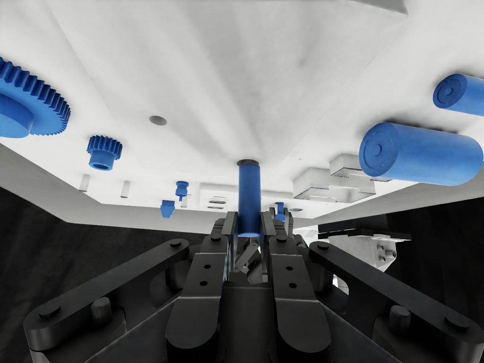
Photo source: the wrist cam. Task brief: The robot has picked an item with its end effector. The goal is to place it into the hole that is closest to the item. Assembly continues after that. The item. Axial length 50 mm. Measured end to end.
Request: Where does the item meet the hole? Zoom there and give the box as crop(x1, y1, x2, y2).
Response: crop(180, 140, 290, 250)
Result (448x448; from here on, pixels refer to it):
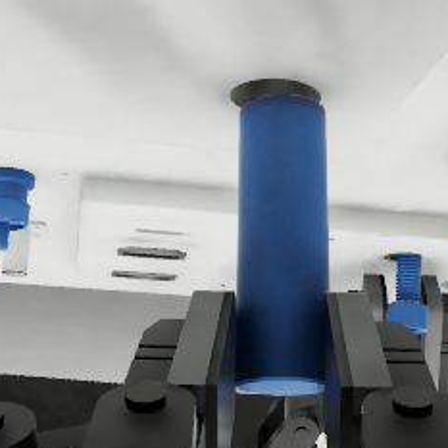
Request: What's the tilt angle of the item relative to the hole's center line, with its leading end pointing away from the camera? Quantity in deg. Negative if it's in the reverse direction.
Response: 3
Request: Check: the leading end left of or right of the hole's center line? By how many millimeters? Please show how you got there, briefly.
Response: Leading end at (282, 111), hole at (275, 98)
Gap along the axis ≈ 2.7 mm
Pushed straight in, it lands at (282, 97)
Its miss has a component of 7.4 px right
Scale that way ≈ 5.39 px/mm
Offset = 7.4 / 5.39 = 1.4 mm
Answer: 1.4 mm right
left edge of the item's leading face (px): (239, 111)
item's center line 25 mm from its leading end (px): (282, 241)
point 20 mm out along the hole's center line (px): (272, 201)
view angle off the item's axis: 65°
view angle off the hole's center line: 67°
